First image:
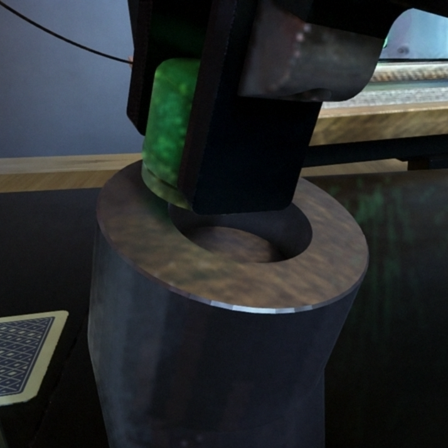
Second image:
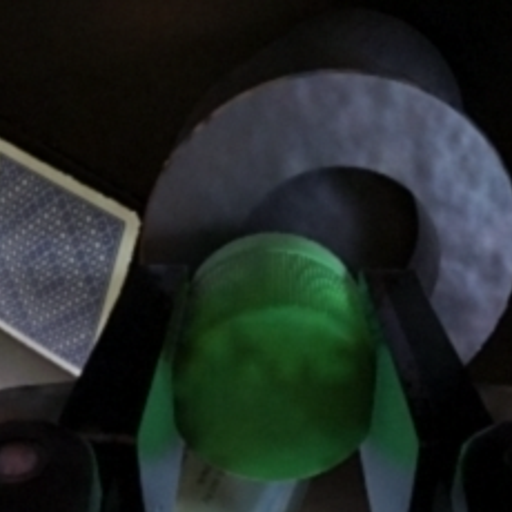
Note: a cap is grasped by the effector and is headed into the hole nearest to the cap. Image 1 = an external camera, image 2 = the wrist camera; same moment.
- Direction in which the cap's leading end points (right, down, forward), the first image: [-0.31, 0.80, 0.52]
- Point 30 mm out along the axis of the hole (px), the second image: (369, 391)
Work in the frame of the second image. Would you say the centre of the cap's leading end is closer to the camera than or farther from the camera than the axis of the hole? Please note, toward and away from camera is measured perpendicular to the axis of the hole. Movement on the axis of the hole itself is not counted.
Farther
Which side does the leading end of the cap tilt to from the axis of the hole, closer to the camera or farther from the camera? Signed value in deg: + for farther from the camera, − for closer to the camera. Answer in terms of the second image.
2
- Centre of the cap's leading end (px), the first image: (202, 183)
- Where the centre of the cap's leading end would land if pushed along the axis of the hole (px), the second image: (271, 304)
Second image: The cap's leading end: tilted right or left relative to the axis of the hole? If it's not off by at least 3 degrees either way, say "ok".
ok
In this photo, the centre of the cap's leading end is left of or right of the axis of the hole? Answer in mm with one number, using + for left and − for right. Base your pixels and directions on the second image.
10.2
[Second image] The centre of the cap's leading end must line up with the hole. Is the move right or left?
Right
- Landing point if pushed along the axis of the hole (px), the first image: (200, 194)
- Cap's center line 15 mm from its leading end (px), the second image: (273, 369)
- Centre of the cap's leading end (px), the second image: (272, 313)
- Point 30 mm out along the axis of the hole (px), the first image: (277, 81)
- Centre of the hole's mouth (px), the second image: (337, 268)
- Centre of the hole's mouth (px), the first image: (242, 216)
